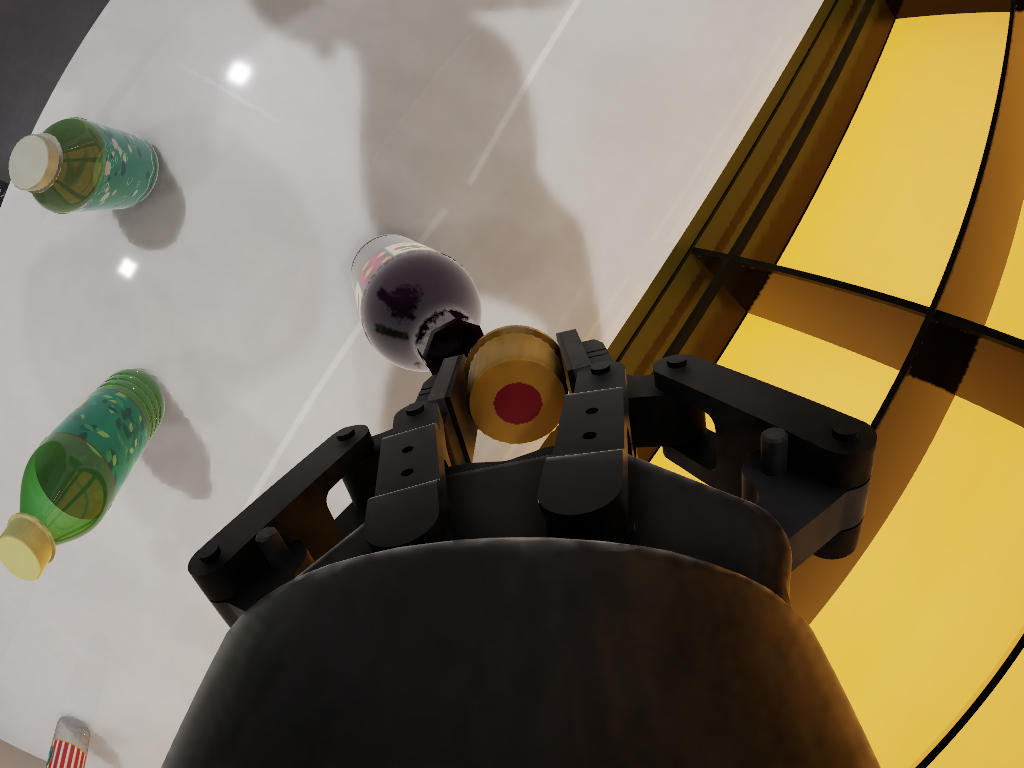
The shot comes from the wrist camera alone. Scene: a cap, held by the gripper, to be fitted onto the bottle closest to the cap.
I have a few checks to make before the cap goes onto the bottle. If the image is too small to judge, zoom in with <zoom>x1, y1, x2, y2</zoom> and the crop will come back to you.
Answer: <zoom>380, 250, 580, 450</zoom>
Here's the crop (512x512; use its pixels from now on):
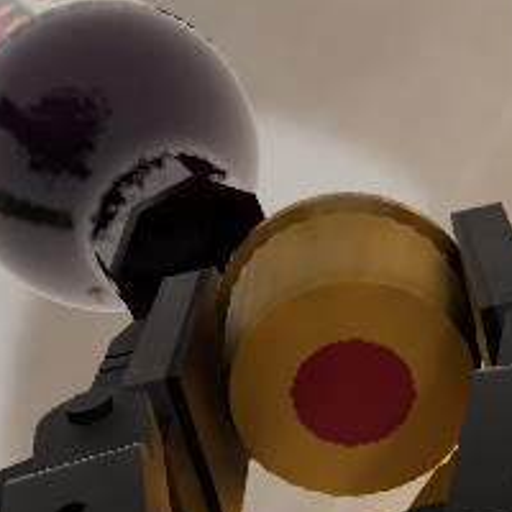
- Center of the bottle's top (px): x=196, y=261
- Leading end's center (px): x=346, y=313
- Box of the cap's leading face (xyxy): [216, 192, 476, 424]
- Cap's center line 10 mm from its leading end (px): x=349, y=351
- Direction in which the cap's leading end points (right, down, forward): [-0.03, -0.47, 0.88]
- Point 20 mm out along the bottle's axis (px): x=232, y=304
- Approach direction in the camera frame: [-0.34, -0.34, 0.88]
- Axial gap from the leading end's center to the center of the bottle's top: 33.3 mm
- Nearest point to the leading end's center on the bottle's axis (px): x=260, y=337
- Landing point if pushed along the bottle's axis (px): x=270, y=242

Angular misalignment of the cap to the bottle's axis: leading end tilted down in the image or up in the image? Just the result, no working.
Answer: Up

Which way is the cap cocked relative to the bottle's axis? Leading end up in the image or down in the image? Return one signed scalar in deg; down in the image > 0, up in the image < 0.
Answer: -7.0

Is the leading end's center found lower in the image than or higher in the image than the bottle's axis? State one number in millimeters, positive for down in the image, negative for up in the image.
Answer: -1.8

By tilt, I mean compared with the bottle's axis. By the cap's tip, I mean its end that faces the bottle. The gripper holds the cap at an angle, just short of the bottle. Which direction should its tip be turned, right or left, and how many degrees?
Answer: Left, 17.6 degrees

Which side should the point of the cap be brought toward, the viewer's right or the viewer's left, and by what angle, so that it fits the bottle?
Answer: The viewer's left, 17.6°
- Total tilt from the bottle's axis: 19.1°
